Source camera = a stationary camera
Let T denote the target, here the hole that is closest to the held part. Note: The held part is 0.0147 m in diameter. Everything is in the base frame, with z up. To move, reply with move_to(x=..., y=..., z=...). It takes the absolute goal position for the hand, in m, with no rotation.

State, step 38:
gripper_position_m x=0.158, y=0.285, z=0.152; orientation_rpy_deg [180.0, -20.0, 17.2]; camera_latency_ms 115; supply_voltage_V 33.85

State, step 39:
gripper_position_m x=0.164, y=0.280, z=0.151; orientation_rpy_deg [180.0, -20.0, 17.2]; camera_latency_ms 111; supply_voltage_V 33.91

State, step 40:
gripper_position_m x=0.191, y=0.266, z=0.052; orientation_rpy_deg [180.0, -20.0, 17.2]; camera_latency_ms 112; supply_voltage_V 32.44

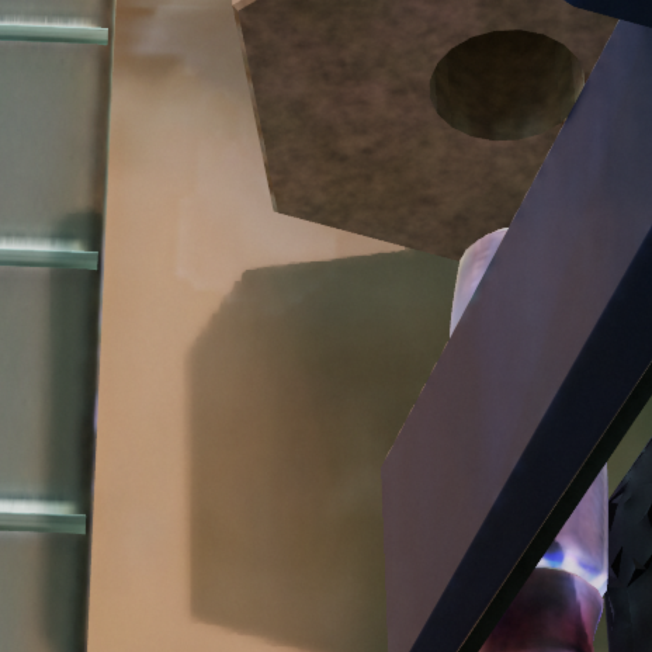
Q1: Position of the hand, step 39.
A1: x=0.164, y=0.280, z=0.151

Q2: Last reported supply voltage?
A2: 32.44 V
